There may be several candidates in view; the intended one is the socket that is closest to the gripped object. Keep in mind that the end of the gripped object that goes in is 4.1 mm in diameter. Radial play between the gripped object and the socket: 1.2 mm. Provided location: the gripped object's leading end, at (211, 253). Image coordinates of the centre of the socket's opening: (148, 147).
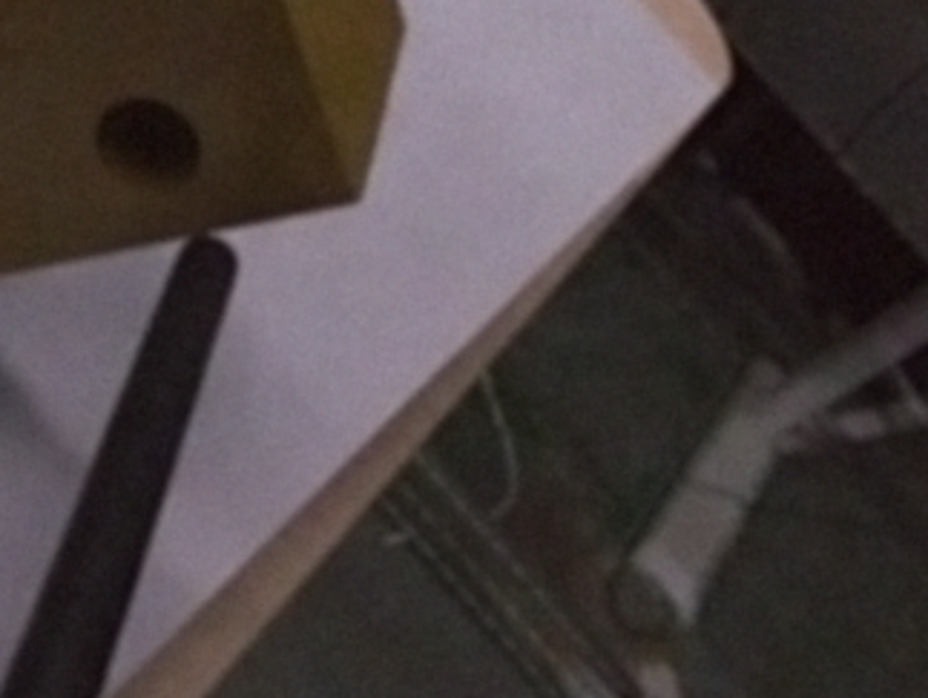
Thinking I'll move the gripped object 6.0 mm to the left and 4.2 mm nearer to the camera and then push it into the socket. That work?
Yes. It's already straight, so go ahead.

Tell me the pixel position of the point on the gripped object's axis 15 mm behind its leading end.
(153, 411)

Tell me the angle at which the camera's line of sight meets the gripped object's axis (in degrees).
36.6

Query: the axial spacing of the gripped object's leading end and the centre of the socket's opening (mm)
1.6

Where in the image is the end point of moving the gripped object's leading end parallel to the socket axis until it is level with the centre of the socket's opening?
(216, 238)

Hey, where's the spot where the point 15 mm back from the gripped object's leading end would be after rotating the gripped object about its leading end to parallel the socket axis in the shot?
(151, 414)
